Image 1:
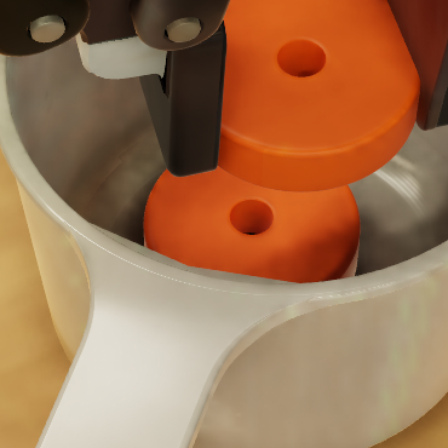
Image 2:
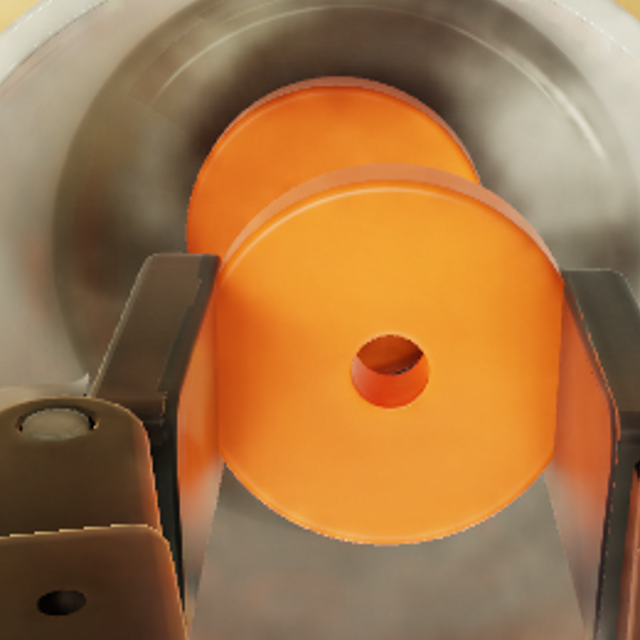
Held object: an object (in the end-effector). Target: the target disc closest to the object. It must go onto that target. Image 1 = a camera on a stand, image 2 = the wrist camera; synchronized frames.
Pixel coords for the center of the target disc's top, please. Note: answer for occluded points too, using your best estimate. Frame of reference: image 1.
[252, 219]
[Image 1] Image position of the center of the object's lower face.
[298, 99]
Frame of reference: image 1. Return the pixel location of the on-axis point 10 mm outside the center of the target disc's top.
[253, 183]
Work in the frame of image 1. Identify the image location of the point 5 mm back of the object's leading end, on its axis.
[300, 78]
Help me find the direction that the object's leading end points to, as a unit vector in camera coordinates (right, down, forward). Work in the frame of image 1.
[0.01, 0.59, 0.81]
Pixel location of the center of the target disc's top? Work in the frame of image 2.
[339, 240]
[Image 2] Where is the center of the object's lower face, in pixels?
[390, 340]
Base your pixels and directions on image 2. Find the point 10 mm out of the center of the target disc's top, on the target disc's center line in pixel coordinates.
[336, 260]
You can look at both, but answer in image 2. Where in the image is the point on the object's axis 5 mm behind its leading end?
[390, 355]
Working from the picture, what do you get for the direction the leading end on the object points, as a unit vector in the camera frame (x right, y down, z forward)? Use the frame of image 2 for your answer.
[-0.08, -0.31, 0.95]
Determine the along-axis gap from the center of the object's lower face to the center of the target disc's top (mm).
33.0
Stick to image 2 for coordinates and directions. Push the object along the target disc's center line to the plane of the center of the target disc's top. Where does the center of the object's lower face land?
[390, 262]
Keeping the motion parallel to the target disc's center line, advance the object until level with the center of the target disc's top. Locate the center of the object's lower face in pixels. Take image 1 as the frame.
[292, 223]
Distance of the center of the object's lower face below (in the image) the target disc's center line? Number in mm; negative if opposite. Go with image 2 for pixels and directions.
2.8
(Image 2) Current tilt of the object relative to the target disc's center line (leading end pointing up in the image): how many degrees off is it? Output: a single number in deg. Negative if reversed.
1
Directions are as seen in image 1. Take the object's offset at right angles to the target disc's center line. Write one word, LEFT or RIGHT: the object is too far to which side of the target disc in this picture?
RIGHT
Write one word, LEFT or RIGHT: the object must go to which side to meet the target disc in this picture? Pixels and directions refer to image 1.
LEFT
